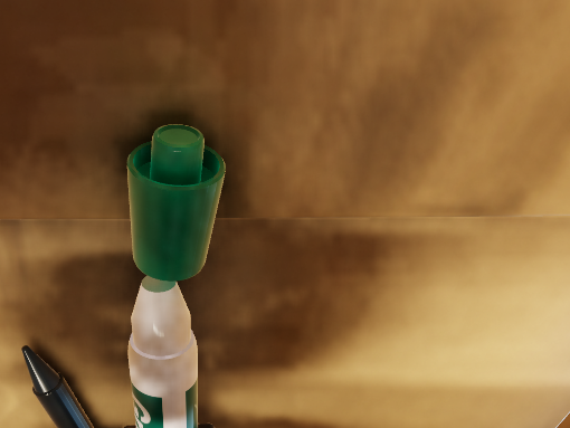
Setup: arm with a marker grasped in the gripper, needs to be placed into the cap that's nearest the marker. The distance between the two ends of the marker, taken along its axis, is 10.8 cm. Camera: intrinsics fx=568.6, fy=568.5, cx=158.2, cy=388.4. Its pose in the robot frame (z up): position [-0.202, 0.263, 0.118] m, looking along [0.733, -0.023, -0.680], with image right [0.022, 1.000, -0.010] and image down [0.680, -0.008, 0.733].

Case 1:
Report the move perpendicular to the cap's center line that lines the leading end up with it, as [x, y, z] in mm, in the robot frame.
[0.1, 2.1, -1.7]
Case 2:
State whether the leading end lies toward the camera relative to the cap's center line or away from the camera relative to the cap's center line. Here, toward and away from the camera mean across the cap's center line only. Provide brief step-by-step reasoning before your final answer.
Leading end at [158, 282], cap at [169, 258]
Gap along the axis ≈ 5.5 mm
Pushed straight in, it lands at [159, 262]
Its miss has a component of 4.8 px toward the camera
Scale that way ≈ 2.76 px/mm
Offset = 4.8 / 2.76 = 1.7 mm
So: Toward
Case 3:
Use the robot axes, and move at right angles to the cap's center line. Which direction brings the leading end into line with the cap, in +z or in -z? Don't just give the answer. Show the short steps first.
Move right ≈ 2.0 mm, along [0.07, 1.00, 0.04]
Move away from the camera ≈ 1.8 mm, along [-0.04, 0.04, -1.00]
z: 2.0 × 0.04 + 1.8 × -1.0 = -1.7 mm
So: -z
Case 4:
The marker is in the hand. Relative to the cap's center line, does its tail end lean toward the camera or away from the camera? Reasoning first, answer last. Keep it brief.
Leading end at [158, 282]
30 mm back along its center line: [164, 377]
If it were straight, that would be at [153, 369]
The difference has a component of 7.0 px toward the camera
At about 2.77 px/mm, that's 7.0 / 2.77 = 2.5 mm
Its tail end leans asin(2.5 / 30) = 5° that way, so its leading end points away from the camera
So: Toward
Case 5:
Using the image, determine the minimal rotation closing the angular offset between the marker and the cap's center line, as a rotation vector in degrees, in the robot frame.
[0, 5, -6]
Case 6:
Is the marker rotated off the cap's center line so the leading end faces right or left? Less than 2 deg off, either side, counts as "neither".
Left
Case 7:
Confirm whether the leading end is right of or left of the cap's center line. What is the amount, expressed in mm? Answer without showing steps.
Left, 2.0 mm
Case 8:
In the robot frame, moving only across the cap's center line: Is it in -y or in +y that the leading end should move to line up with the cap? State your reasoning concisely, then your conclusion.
Move right ≈ 2.0 mm, along [0.07, 1.00, 0.04]
Move away from the camera ≈ 1.8 mm, along [-0.04, 0.04, -1.00]
y: 2.0 × 1.0 + 1.8 × 0.04 = 2.1 mm
So: +y
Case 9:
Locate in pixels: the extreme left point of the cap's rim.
[136, 256]
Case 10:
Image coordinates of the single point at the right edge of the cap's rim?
[201, 261]
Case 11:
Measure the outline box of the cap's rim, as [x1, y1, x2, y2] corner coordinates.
[136, 239, 201, 279]
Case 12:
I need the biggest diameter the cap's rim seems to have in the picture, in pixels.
66 px
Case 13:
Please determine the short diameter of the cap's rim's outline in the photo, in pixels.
40 px
